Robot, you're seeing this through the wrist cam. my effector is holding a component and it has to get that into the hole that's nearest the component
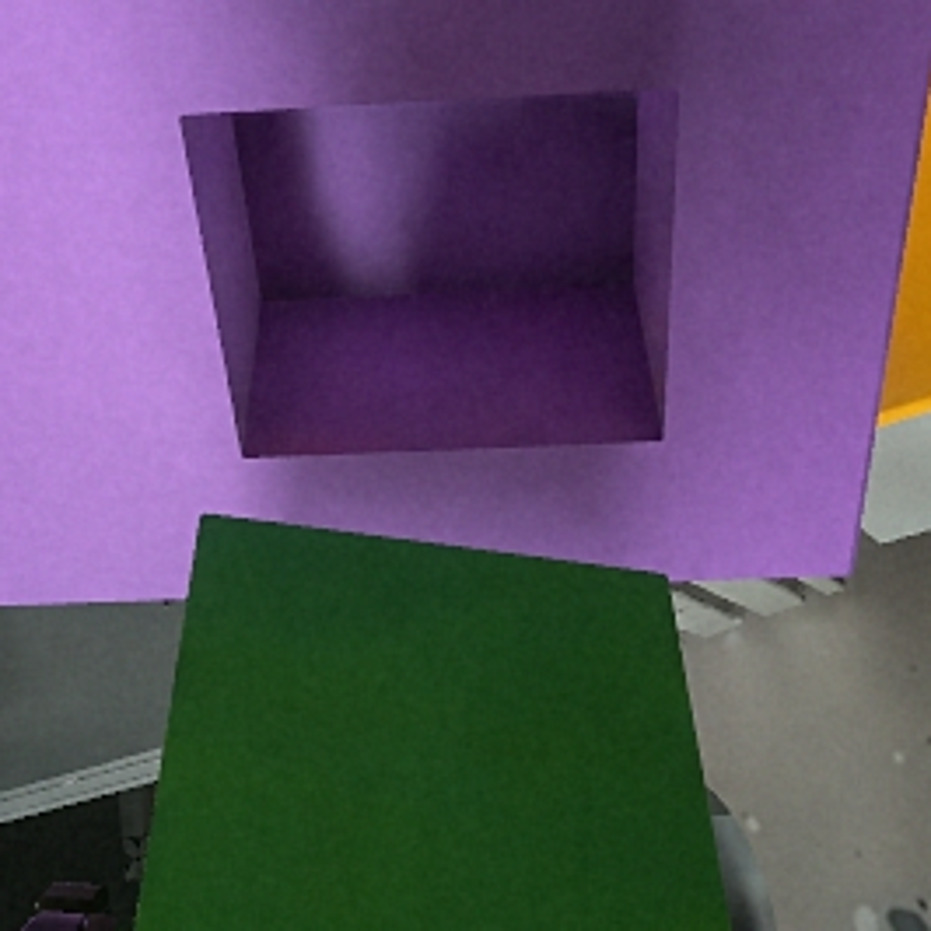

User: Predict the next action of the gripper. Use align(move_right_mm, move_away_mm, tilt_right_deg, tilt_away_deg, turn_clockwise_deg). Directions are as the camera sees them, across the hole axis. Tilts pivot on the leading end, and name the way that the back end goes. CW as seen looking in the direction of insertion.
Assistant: align(3.4, -21.8, 0, 1, -14)
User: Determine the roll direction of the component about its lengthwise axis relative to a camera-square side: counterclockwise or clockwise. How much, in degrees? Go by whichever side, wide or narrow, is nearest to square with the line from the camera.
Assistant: 10 degrees clockwise
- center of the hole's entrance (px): (439, 290)
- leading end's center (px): (396, 688)
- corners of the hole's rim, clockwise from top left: (178, 114), (679, 87), (663, 441), (241, 458)
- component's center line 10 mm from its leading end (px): (394, 821)
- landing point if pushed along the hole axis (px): (397, 491)
